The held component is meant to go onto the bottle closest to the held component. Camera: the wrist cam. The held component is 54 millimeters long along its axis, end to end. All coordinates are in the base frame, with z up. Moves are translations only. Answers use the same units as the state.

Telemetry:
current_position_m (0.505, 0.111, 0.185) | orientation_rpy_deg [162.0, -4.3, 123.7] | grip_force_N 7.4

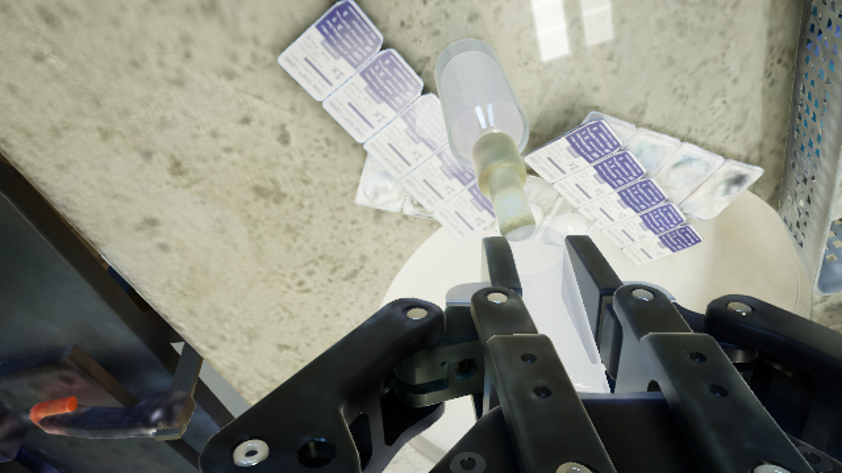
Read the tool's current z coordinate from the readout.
0.185 m

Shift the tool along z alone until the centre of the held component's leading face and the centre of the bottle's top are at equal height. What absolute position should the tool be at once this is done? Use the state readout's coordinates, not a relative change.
(0.505, 0.111, 0.172)

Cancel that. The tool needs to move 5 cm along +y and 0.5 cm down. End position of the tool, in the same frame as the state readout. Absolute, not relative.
(0.505, 0.161, 0.180)
